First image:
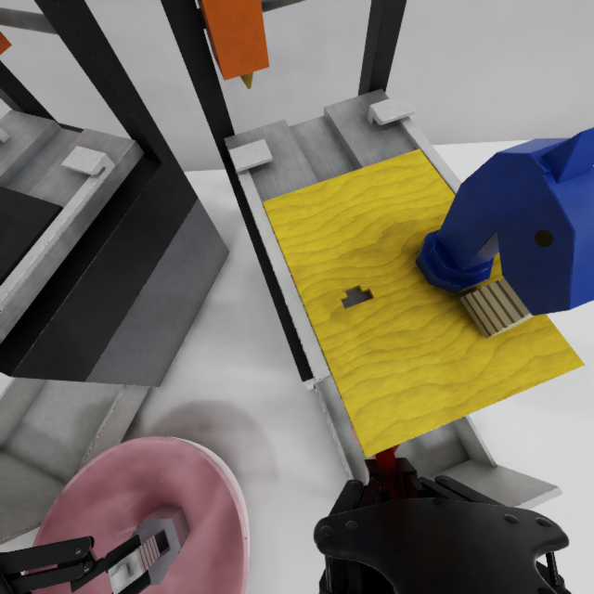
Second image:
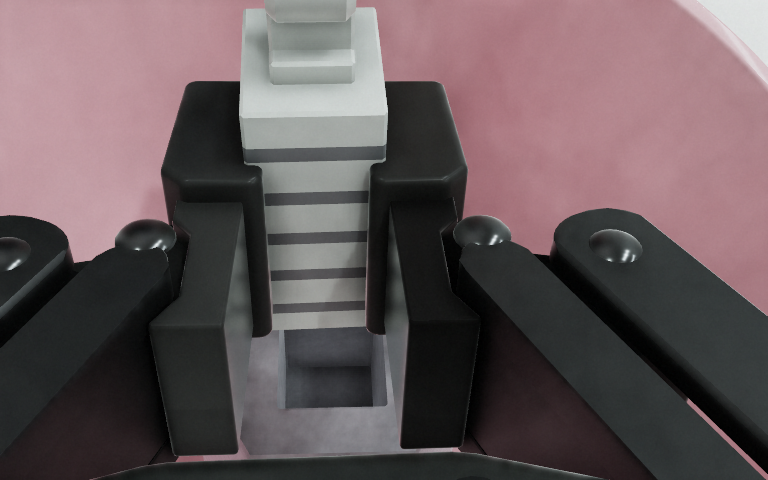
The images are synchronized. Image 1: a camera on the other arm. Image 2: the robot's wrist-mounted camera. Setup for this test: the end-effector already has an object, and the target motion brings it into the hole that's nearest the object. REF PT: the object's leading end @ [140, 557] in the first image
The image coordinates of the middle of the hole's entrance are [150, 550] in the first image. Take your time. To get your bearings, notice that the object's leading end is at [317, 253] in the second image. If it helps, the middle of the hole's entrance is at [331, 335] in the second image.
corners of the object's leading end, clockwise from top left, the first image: [120, 559], [153, 535], [160, 555], [125, 581]
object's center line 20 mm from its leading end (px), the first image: [130, 567]
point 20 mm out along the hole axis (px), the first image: [145, 558]
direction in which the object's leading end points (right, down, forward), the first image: [-0.20, 0.53, 0.83]
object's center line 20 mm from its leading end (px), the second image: [313, 124]
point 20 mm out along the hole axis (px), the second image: [332, 232]
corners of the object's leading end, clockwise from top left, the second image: [263, 188], [364, 185], [377, 327], [262, 332]
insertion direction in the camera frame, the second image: [-0.06, 0.67, 0.74]
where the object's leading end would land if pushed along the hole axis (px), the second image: [317, 350]
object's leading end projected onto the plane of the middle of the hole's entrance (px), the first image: [146, 550]
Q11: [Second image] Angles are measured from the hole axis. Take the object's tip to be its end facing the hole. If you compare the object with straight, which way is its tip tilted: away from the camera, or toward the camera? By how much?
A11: Away from the camera, 4.0 degrees
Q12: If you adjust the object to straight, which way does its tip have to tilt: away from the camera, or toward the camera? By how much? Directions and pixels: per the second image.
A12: Toward the camera, 4.0 degrees
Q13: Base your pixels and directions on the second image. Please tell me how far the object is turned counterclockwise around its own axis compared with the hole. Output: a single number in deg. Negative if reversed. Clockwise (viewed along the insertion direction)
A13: 1.4
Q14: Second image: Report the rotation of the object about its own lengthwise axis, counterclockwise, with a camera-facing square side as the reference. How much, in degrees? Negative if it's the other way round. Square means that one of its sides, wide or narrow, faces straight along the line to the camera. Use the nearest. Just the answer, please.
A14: 0.5
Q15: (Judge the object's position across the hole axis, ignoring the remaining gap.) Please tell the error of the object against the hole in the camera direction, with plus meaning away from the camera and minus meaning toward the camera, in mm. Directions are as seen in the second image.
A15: -2.3 mm
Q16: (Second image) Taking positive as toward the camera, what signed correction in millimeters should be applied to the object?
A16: -2.3 mm
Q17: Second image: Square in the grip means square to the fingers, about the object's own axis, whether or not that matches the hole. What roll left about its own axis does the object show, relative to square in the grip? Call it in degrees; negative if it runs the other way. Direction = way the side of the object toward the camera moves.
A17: -1.4
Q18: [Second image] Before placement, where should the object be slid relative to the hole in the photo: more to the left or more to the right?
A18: It should be slid more to the right.
